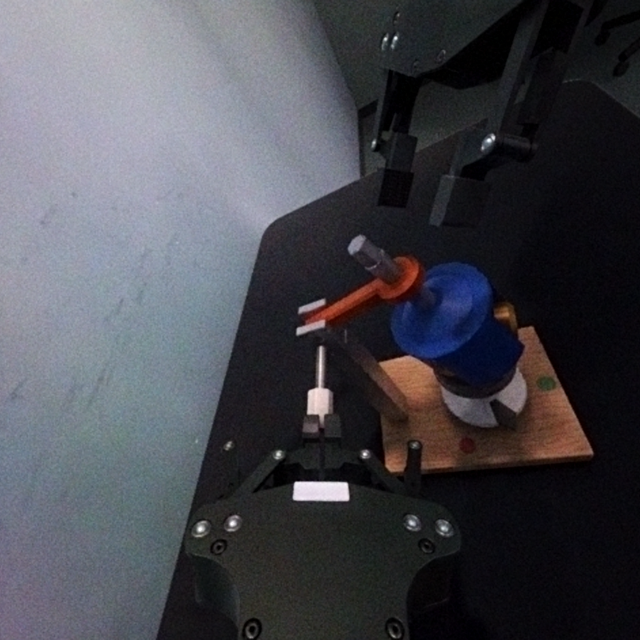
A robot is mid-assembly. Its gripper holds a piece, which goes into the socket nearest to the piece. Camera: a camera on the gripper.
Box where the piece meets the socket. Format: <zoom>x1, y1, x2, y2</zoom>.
<zoom>270, 310, 370, 410</zoom>
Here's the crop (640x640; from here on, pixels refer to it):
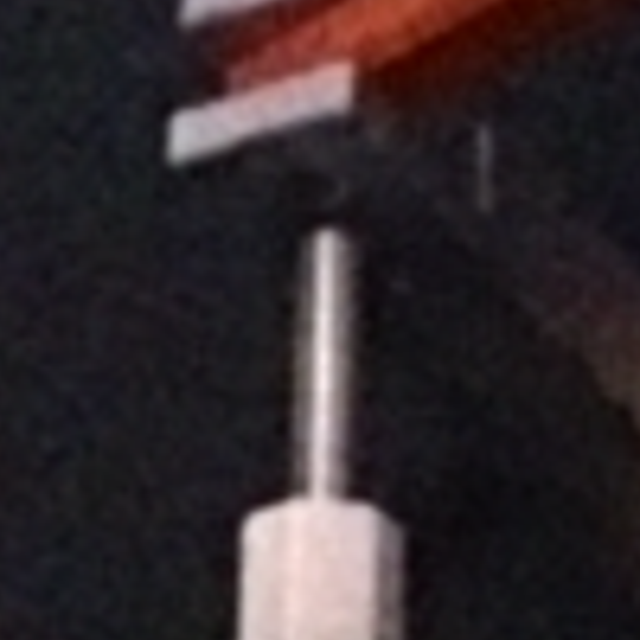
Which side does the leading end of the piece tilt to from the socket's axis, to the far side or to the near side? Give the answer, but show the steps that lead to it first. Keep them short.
If it were straight, the piece would be seen about 58° from end-on
It's seen about 66° from end-on
Its tail end leans 66 - 58 = 8° to the far side, so its leading end points to the near side
=> near side
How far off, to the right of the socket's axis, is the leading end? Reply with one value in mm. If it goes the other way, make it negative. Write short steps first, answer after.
Leading end at (331, 237), socket at (308, 188)
Gap along the axis ≈ 2.8 mm
Pushed straight in, it lands at (332, 213)
Its miss has a component of 24.8 px right
Scale that way ≈ 10.3 px/mm
Offset = 24.8 / 10.3 = 2.4 mm
=> 2.4
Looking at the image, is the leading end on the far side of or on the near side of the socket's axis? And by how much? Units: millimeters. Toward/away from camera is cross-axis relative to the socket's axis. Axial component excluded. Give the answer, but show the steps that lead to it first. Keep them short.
Leading end at (331, 237), socket at (308, 188)
Gap along the axis ≈ 2.8 mm
Pushed straight in, it lands at (332, 213)
Its miss has a component of 23.2 px to the far side
Scale that way ≈ 5.66 px/mm
Offset = 23.2 / 5.66 = 4.1 mm
=> far side, 4.1 mm
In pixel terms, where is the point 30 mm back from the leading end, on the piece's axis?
(323, 542)
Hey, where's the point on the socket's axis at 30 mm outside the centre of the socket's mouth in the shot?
(296, 475)
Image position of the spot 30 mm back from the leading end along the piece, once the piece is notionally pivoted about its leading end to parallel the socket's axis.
(322, 526)
